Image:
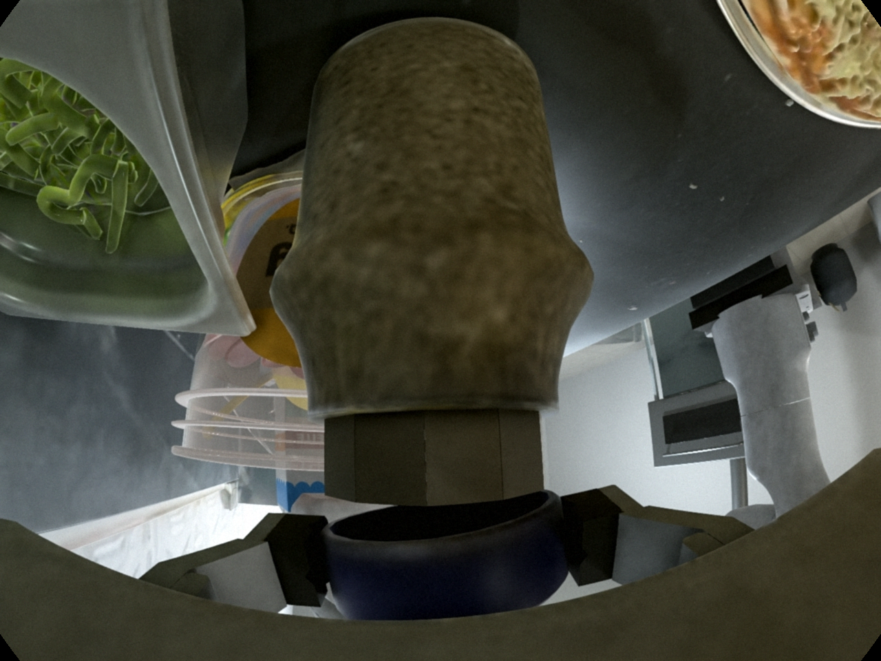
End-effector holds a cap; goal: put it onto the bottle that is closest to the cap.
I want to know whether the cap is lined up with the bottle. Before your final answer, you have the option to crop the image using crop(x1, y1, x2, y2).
crop(240, 301, 600, 661)
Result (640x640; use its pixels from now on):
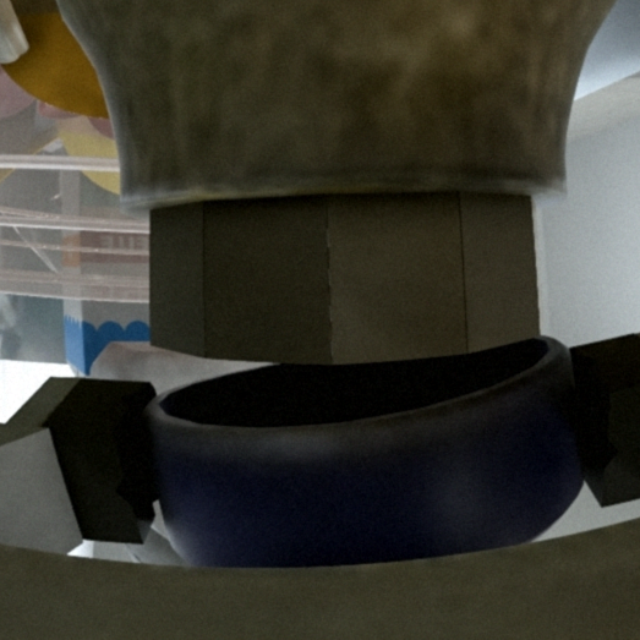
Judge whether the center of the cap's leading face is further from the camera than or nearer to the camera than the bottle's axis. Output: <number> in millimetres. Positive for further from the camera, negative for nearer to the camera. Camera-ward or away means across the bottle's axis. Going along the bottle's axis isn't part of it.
3.5
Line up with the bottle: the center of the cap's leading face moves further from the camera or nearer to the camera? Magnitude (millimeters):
3.5 mm nearer
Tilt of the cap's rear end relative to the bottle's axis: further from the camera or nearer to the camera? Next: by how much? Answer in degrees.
1° further
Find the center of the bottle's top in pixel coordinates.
(349, 338)
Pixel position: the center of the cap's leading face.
(354, 376)
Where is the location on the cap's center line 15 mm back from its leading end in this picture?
(371, 477)
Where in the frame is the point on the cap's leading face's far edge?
(352, 349)
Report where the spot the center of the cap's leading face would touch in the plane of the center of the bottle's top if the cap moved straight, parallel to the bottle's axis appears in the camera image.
(352, 335)
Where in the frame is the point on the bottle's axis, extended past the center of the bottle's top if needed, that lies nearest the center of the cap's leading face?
(350, 380)
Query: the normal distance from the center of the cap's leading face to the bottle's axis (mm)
3.5
